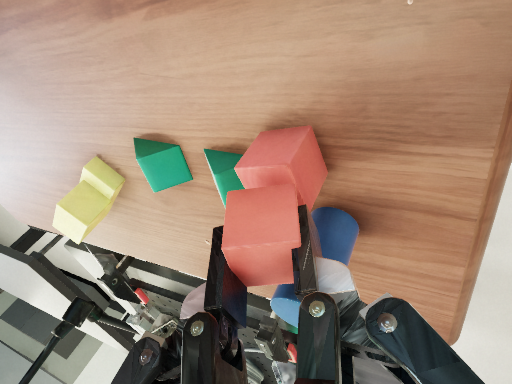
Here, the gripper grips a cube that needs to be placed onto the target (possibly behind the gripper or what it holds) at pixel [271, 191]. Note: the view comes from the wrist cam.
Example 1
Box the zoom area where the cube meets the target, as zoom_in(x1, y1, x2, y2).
zoom_in(170, 100, 370, 300)
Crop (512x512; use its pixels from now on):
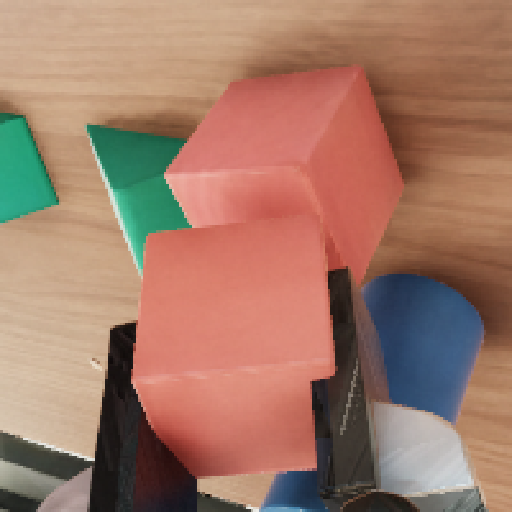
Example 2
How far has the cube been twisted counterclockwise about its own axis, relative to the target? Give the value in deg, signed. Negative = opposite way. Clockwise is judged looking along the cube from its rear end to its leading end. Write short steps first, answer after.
Across its leading end, its midline runs from [164, 288] to [328, 270]
Matched to the target, that would run from [171, 302] to [323, 255]
So it's rolled about 16° clockwise
Answer: -16
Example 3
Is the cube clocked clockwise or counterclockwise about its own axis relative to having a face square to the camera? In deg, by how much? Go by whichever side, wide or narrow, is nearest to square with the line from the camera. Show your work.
Across its leading end, its midline runs from [164, 288] to [328, 270]
Square to the camera, that would run from [162, 281] to [328, 277]
So it's rolled about 7° counterclockwise
Answer: counterclockwise, 7°
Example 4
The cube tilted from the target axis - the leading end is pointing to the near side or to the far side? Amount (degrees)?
far side, 10°
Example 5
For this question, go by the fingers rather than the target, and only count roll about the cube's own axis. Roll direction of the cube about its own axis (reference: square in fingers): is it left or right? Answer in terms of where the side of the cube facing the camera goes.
right
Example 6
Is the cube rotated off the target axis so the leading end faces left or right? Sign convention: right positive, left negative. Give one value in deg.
-23
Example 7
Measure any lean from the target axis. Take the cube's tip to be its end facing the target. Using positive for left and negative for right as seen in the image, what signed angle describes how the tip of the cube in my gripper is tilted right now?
23°
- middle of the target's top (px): [258, 234]
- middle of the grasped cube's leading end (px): [245, 279]
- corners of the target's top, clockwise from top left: [159, 174], [301, 165], [358, 295], [224, 289]
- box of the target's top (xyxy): [159, 165, 358, 295]
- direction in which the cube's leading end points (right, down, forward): [0.00, -0.73, 0.69]
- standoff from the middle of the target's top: 10.0 mm
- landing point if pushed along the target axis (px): [267, 240]
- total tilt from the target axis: 25°
